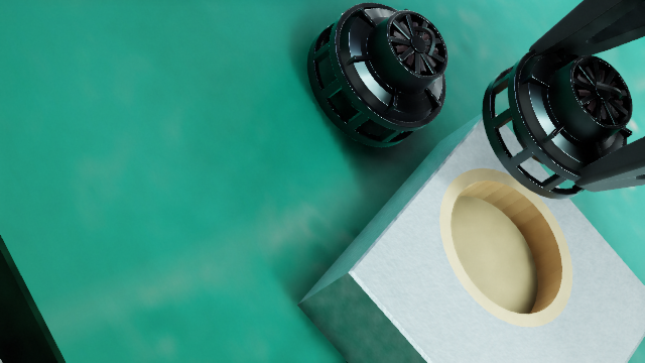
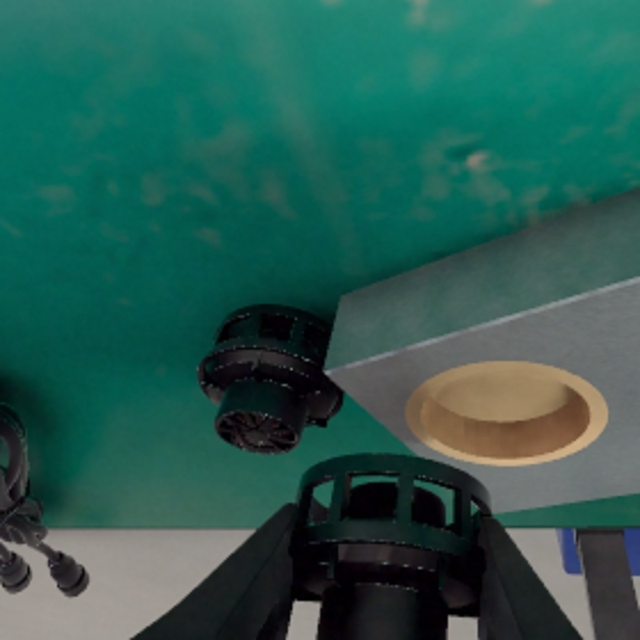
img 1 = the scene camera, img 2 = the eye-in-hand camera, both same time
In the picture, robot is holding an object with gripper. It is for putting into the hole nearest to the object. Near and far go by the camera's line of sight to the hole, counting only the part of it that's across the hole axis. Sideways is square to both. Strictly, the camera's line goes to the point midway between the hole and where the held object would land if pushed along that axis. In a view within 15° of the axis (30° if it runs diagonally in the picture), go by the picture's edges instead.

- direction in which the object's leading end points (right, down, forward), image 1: [-0.57, 0.41, 0.71]
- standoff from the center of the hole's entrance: 20.6 mm
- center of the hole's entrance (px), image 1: (507, 246)
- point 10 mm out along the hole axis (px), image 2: (507, 462)
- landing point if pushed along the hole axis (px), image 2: (403, 403)
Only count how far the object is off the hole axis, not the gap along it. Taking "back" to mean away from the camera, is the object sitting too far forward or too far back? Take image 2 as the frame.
too far forward
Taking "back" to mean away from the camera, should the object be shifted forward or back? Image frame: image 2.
back
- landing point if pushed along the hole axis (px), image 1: (489, 166)
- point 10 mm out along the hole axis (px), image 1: (531, 232)
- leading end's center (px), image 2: (394, 496)
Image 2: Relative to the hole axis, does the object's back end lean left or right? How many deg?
0°
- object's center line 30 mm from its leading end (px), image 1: (612, 84)
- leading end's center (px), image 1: (537, 134)
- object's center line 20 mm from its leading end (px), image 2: (383, 619)
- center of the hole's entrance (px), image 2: (504, 419)
